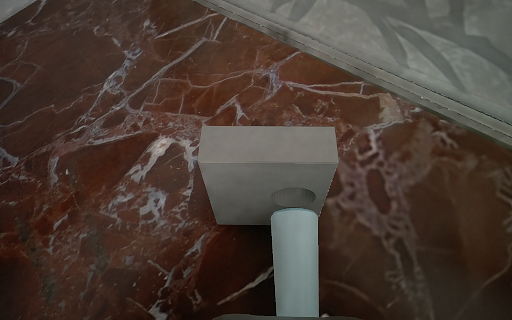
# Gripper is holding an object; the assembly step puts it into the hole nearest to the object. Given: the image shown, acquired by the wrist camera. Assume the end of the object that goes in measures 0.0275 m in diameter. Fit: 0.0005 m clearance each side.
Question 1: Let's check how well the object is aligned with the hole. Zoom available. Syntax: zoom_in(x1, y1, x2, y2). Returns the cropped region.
zoom_in(220, 110, 430, 320)
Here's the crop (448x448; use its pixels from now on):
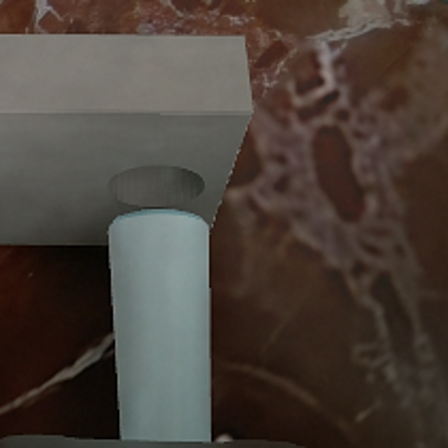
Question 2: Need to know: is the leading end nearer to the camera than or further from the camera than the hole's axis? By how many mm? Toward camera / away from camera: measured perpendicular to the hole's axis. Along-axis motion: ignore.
6.0 mm nearer
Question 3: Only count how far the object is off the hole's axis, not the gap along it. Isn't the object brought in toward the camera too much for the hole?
Yes
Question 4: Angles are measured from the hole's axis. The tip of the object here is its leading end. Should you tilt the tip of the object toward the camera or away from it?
away
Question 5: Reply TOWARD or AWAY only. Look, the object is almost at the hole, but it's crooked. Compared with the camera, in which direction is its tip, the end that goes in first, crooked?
TOWARD
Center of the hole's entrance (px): (155, 187)
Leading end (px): (157, 218)
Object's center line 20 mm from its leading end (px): (160, 291)
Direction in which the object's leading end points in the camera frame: [0.01, -0.90, 0.44]
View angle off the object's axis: 72.8°
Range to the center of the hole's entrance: 22.1 cm
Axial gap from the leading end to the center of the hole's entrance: 12.6 mm
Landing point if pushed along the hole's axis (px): (156, 178)
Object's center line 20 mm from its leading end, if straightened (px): (160, 289)
